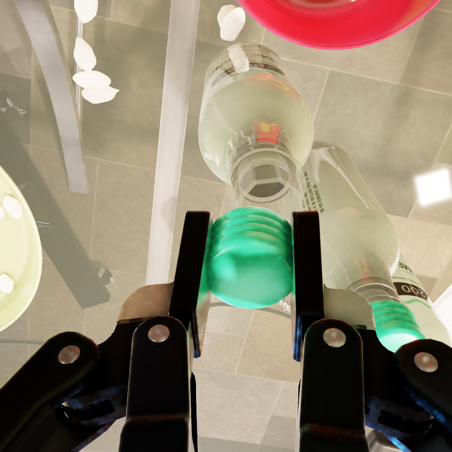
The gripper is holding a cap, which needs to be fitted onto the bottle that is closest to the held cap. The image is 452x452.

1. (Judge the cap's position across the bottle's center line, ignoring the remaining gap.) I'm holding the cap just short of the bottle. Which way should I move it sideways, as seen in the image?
Right.

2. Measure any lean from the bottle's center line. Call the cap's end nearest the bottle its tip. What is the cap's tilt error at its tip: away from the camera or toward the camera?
The tip is off by 8° toward the camera.

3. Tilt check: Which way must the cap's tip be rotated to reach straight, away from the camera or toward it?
The tip must be rotated 8° away from the camera.

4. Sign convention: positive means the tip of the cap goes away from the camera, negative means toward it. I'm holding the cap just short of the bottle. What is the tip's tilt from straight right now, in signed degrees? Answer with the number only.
-8

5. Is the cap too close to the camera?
No.

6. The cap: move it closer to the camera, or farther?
Closer

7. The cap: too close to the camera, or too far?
Too far

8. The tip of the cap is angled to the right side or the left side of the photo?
It is angled to the right side.

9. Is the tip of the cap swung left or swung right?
It's swung right.
